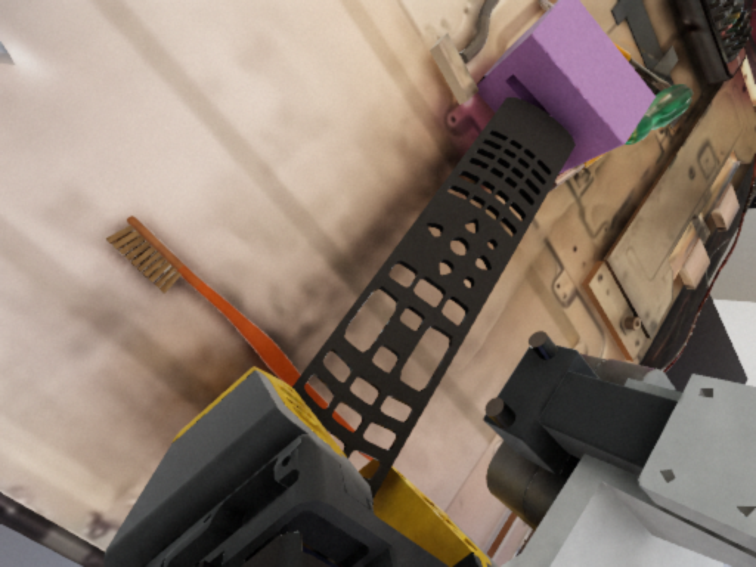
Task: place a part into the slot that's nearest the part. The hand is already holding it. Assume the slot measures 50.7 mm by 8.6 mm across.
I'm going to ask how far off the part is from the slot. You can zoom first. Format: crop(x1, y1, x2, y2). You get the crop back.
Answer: crop(280, 0, 630, 350)
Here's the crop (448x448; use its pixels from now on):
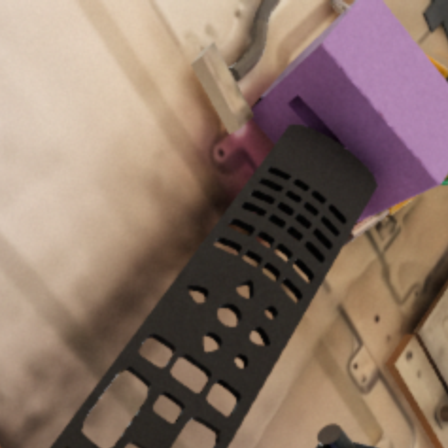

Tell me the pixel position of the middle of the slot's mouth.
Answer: (328, 139)

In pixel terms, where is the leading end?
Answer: (336, 149)

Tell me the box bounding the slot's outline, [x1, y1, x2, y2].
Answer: [290, 94, 365, 181]

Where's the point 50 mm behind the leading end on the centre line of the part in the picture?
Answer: (293, 215)

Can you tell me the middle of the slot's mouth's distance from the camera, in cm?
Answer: 30.1 cm

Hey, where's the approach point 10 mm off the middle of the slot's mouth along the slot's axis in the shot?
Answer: (318, 152)

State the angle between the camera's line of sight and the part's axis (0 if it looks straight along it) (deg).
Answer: 37°

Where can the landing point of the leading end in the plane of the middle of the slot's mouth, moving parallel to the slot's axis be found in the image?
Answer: (339, 145)

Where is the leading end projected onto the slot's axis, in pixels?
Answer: (325, 143)

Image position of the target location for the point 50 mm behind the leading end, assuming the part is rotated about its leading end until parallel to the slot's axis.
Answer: (282, 220)

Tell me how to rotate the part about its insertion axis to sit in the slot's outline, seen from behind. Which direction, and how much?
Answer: Clockwise, 14 degrees

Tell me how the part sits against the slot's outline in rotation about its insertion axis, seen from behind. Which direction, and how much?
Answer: Counterclockwise, 14 degrees

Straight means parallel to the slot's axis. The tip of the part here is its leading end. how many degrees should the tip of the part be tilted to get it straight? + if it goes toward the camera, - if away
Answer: +7°

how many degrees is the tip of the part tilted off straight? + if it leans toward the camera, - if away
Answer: -7°

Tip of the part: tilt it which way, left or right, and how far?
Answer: 3° to the right

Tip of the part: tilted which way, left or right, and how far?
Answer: 3° to the left
